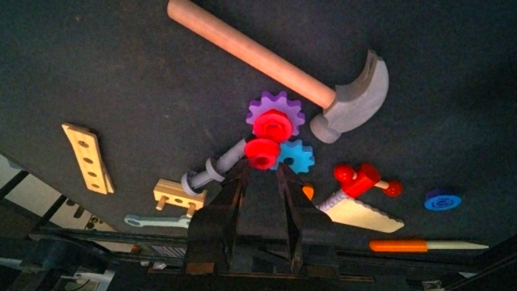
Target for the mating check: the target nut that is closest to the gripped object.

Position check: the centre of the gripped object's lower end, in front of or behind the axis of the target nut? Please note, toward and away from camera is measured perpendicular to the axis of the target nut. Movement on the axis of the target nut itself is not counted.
Behind
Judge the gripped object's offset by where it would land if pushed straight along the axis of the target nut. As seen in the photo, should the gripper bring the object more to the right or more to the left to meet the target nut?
It should bring it more to the right.
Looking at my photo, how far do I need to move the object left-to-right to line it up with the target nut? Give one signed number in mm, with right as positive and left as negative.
+7.0 mm
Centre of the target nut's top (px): [273, 130]
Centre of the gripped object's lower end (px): [262, 150]
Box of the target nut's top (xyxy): [253, 114, 293, 144]
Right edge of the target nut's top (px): [293, 132]
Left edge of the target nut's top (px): [253, 127]
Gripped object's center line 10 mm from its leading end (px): [262, 158]
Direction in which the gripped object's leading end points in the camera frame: [0.02, -0.76, 0.65]
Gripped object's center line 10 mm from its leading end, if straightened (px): [261, 158]
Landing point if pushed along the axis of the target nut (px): [263, 146]
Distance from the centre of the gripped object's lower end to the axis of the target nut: 2.36 cm
